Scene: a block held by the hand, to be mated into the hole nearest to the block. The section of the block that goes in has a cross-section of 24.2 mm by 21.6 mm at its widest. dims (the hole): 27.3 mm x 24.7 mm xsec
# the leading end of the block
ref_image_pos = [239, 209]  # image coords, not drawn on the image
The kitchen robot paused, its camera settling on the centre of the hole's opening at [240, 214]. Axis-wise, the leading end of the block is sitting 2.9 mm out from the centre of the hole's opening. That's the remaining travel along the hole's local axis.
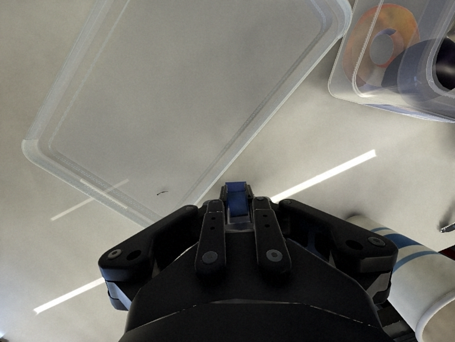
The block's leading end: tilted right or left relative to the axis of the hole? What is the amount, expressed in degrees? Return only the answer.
Right, 1.0°
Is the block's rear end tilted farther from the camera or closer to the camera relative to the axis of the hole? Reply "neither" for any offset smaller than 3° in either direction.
neither
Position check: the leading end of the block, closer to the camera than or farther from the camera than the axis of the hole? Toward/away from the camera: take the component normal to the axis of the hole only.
Farther
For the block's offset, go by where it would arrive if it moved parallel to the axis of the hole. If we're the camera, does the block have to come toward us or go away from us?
toward us
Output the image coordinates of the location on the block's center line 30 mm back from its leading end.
[236, 184]
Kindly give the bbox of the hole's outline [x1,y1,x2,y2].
[228, 206, 251, 222]
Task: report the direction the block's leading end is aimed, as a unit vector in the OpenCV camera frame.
[0.13, 0.95, 0.28]
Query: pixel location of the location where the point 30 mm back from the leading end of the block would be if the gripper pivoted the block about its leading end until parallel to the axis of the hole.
[236, 184]
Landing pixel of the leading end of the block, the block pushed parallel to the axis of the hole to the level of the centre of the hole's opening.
[239, 211]
